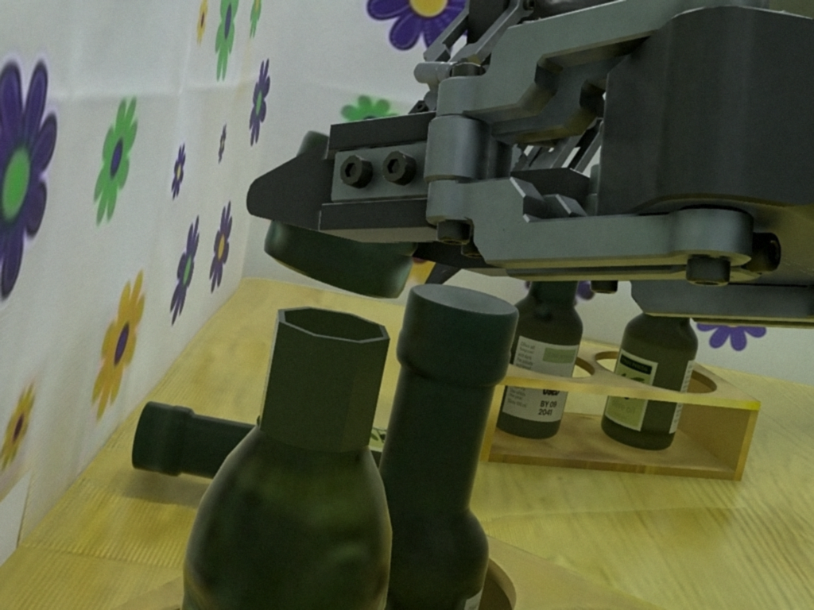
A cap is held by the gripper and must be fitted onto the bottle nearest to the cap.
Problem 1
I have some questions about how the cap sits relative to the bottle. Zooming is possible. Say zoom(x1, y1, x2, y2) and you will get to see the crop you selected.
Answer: zoom(220, 140, 490, 410)
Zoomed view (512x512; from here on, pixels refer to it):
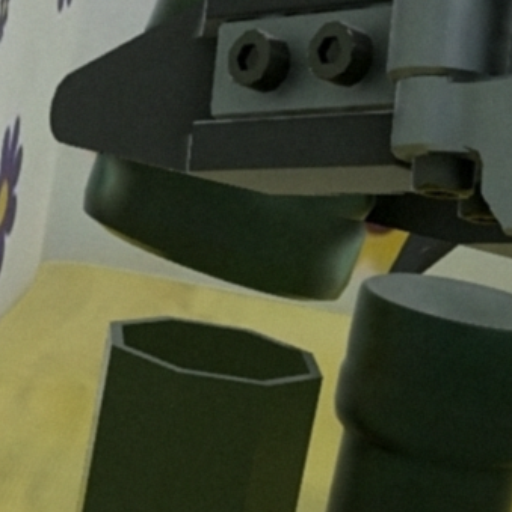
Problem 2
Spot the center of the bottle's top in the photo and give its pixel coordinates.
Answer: (214, 348)
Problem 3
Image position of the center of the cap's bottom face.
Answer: (208, 260)
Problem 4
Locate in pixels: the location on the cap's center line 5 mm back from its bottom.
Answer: (223, 219)
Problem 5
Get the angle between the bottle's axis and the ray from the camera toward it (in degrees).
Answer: 75°
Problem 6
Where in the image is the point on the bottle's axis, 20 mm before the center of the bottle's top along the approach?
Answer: (245, 183)
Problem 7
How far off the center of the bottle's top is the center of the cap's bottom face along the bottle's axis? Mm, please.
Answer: 10.8 mm
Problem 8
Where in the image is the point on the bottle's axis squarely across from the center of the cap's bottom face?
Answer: (231, 260)
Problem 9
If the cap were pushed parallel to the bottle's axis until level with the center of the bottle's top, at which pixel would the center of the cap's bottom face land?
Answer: (192, 350)
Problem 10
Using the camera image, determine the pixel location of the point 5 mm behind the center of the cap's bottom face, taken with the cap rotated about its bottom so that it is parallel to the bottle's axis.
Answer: (216, 218)
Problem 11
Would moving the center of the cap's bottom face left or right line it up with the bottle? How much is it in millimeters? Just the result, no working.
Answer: Right, 2.5 mm
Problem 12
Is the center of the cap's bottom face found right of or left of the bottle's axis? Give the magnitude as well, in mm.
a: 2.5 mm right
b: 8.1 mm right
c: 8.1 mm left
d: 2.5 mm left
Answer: d
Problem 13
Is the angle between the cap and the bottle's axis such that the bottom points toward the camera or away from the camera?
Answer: Toward
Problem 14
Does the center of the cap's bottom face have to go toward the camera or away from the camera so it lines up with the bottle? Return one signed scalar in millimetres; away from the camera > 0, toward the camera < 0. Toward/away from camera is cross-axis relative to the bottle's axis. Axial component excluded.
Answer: 2.5
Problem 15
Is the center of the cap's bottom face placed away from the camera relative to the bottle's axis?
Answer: No
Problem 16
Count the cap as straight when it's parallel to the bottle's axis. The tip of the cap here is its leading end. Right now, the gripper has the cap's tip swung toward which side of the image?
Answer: Left
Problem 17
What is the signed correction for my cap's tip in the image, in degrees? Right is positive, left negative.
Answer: 9°
